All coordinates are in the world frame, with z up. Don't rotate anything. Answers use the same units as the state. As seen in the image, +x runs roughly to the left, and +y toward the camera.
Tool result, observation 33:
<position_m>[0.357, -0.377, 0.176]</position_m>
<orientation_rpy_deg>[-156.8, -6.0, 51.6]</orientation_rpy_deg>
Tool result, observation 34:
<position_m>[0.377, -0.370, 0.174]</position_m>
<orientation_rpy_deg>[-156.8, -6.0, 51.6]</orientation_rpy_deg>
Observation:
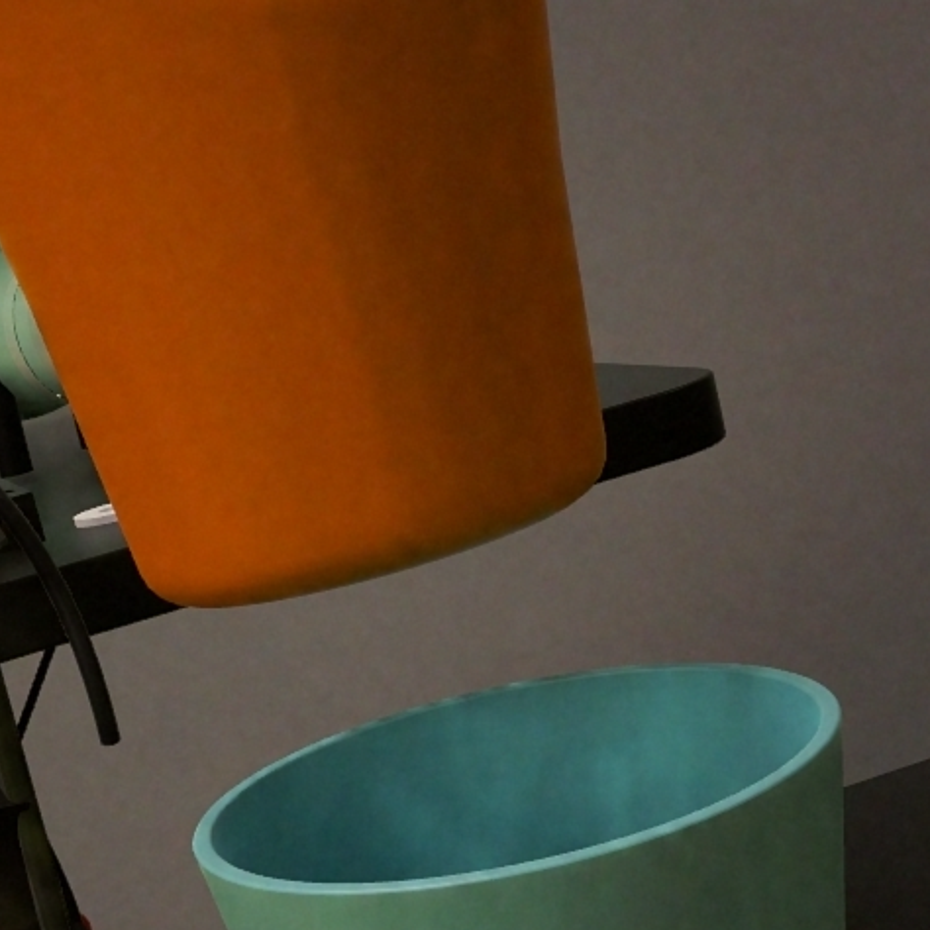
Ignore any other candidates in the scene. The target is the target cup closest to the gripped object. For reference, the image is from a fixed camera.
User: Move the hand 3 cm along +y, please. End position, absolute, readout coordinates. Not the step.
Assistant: [0.377, -0.340, 0.174]
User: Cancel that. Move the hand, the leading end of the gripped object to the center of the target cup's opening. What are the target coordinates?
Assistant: [0.367, -0.350, 0.148]
